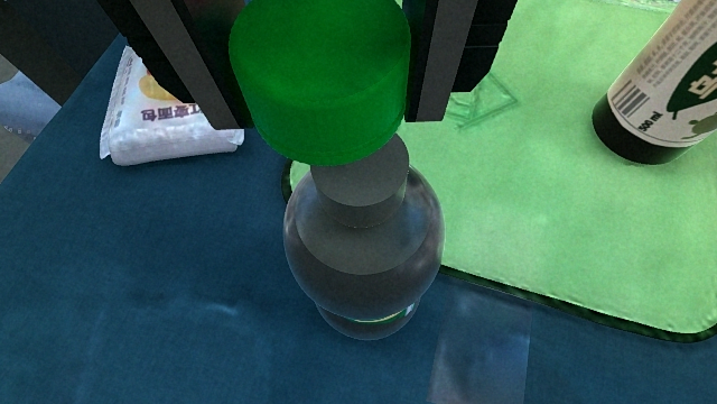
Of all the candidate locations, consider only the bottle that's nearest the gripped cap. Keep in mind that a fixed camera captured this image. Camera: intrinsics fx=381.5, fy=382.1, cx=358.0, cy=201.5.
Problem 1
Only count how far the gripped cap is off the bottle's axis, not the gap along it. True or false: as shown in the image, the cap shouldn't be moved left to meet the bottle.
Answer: True
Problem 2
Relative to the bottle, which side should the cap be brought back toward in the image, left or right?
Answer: Right
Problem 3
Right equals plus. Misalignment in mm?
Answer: -5.3 mm
